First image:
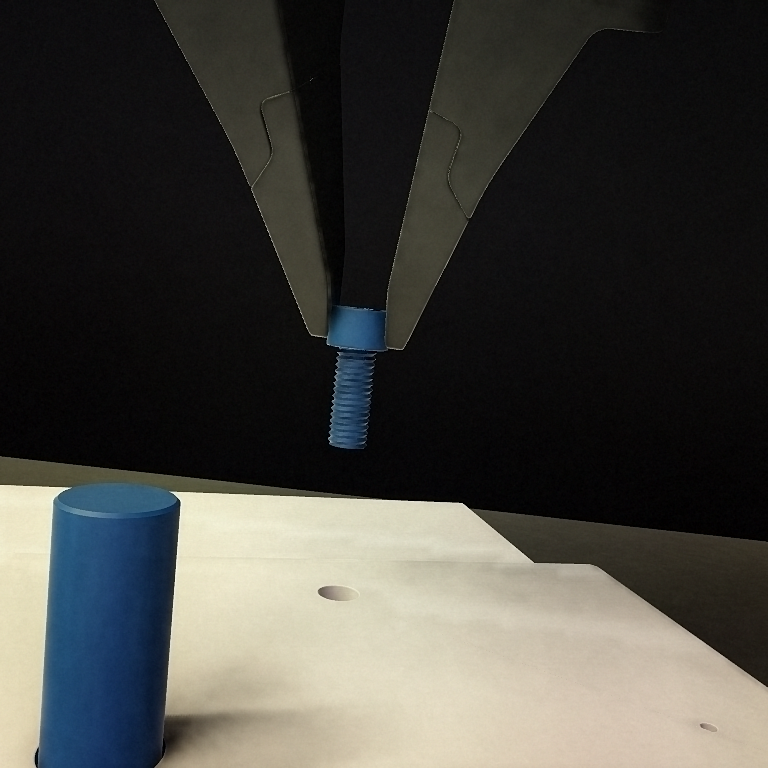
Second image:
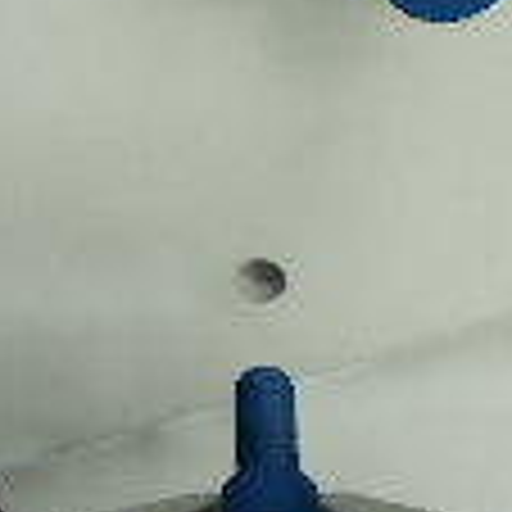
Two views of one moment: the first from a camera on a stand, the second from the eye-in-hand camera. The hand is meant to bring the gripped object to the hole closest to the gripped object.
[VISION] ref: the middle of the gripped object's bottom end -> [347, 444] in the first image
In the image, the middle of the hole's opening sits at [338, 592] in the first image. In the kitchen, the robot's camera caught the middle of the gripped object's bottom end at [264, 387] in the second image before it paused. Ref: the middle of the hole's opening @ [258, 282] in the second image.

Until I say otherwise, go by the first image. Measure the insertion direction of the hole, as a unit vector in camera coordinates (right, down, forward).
[-0.10, 0.99, 0.10]
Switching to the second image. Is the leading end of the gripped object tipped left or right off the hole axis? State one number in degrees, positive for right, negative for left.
0
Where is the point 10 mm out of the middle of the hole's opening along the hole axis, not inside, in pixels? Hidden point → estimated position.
[259, 320]
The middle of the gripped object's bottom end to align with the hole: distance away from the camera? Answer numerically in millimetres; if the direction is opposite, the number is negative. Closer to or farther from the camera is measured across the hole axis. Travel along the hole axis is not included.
7.9
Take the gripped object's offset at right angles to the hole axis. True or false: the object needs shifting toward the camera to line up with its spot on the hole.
False
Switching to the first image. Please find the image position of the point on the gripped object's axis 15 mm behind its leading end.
[354, 373]
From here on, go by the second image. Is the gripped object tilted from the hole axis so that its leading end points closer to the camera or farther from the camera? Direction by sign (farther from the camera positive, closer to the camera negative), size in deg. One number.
-1
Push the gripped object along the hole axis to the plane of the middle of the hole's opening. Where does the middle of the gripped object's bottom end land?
[258, 243]
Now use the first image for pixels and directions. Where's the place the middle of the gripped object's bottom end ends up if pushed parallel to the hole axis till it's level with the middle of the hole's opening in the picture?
[331, 605]
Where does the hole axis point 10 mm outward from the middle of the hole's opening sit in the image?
[342, 548]
